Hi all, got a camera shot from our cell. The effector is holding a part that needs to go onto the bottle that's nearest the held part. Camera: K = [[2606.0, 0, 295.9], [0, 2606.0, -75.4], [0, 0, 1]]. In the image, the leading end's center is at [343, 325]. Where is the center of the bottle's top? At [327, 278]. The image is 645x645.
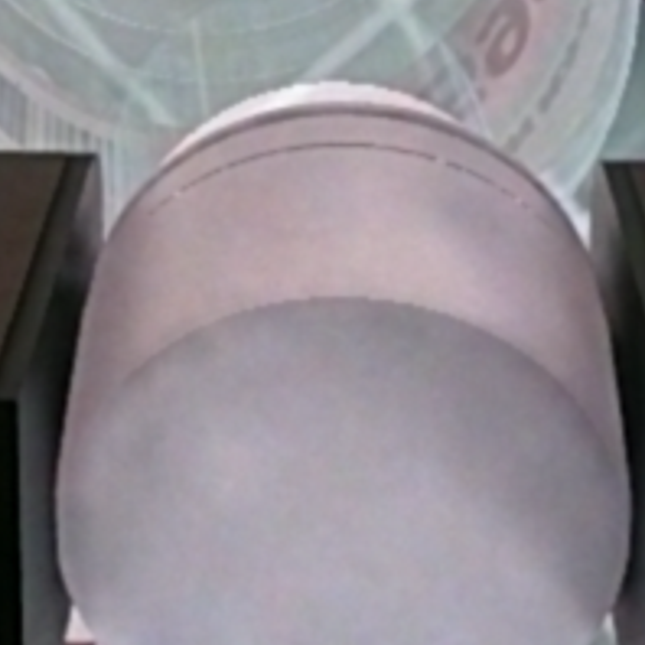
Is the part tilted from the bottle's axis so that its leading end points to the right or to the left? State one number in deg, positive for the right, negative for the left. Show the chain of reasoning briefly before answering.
Leading end at [343, 325]
20 mm back along its center line: [341, 531]
If it were straight, that would be at [382, 486]
The difference has a component of 49.8 px to the left
At about 18.91 px/mm, that's 49.8 / 18.91 = 2.6 mm
Its rear end leans asin(2.6 / 20) = 7° that way, so its leading end points to the right
=> 7
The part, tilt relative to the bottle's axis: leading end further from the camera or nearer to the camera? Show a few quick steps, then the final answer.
Leading end at [343, 325]
20 mm back along its center line: [341, 531]
If it were straight, that would be at [382, 486]
The difference has a component of 37.5 px further from the camera
At about 16.88 px/mm, that's 37.5 / 16.88 = 2.2 mm
Its rear end leans asin(2.2 / 20) = 6° that way, so its leading end points nearer to the camera
=> Nearer
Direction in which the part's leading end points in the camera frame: [0.02, -0.41, 0.91]
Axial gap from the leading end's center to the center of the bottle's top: 6.9 mm
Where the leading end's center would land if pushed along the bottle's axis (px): [332, 278]
